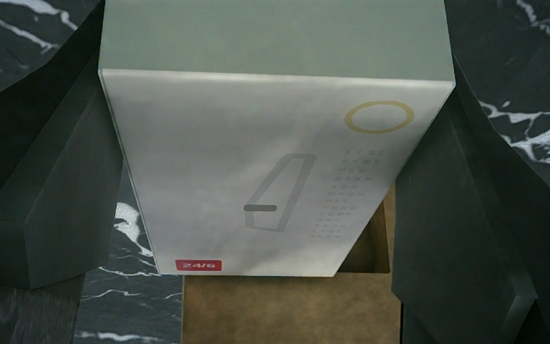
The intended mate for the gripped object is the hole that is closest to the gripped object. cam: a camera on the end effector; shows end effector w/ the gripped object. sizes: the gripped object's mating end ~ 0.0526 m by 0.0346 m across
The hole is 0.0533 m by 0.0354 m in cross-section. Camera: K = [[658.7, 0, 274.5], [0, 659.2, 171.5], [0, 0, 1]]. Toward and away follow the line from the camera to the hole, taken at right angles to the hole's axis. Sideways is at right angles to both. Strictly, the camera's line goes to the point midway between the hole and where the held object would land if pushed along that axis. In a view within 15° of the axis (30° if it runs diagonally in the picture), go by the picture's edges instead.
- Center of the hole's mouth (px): (304, 217)
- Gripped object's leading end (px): (247, 221)
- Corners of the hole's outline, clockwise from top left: (221, 163), (380, 170), (390, 273), (219, 269)
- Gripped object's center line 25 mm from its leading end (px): (250, 190)
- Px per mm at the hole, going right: 3.2
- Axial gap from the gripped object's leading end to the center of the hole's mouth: 3 mm
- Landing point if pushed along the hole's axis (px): (246, 224)
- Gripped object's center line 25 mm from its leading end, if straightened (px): (257, 190)

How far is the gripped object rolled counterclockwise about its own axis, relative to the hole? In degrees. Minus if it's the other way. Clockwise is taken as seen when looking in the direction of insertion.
0

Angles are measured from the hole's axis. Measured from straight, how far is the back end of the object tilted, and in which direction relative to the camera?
2°, toward the camera

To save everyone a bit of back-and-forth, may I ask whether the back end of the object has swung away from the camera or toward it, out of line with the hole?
Toward

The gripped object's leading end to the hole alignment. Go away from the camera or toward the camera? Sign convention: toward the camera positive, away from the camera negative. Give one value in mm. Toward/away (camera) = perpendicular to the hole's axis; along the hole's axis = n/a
-10

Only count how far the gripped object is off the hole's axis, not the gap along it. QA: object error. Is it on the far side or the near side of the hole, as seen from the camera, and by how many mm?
Near side, 10 mm

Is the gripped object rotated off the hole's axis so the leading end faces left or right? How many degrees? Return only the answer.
Right, 3°
